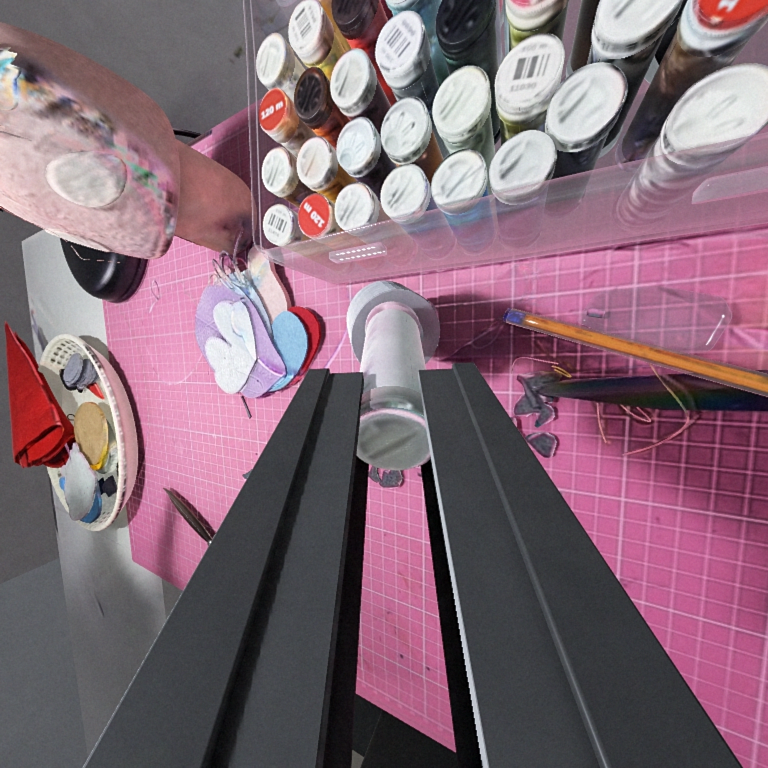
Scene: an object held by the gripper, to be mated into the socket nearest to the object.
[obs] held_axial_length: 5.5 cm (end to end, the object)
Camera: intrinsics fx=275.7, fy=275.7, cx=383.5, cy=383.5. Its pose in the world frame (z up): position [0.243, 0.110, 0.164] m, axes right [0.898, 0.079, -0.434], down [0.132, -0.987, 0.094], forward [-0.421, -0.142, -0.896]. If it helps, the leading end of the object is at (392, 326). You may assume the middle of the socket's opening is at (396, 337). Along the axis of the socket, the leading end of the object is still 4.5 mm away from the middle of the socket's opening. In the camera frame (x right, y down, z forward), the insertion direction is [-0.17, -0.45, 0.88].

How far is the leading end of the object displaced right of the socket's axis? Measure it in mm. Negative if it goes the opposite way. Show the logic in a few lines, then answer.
Leading end at (392, 326), socket at (396, 337)
Gap along the axis ≈ 4.5 mm
Pushed straight in, it lands at (390, 323)
Its miss has a component of 6.5 px left
Scale that way ≈ 2.54 px/mm
Offset = 6.5 / 2.54 = 2.6 mm
=> -2.6

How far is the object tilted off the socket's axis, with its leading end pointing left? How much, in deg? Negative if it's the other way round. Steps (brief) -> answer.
Leading end at (392, 326)
50 mm back along its center line: (391, 419)
If it were straight, that would be at (440, 390)
The difference has a component of 46.3 px left
At about 4.56 px/mm, that's 46.3 / 4.56 = 10.2 mm
Its rear end leans asin(10.2 / 50) = 12° that way, so its leading end points right
=> -12

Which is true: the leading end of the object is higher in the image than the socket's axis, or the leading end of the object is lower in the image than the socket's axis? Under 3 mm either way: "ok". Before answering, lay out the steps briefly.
Leading end at (392, 326), socket at (396, 337)
Gap along the axis ≈ 4.5 mm
Pushed straight in, it lands at (390, 323)
Its miss has a component of 13.9 px up in the image
Scale that way ≈ 2.53 px/mm
Offset = 13.9 / 2.53 = 5.5 mm
=> Higher

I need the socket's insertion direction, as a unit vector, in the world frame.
[-0.58, 0.30, -0.75]

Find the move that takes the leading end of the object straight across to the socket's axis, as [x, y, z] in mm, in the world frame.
[1.7, -4.9, -3.2]

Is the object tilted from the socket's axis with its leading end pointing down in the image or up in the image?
Up

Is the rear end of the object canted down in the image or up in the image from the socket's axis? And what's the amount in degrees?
8 deg down

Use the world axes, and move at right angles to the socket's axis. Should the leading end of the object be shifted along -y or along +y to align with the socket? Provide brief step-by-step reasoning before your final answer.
Move right ≈ 2.5 mm, along [0.81, 0.13, -0.57]
Move down in the image ≈ 5.5 mm, along [-0.07, -0.94, -0.32]
y: 2.5 × 0.13 + 5.5 × -0.94 = -4.8 mm
=> -y

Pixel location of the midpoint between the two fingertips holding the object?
(392, 413)

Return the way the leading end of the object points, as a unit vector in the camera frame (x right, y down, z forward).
[0.03, -0.57, 0.82]
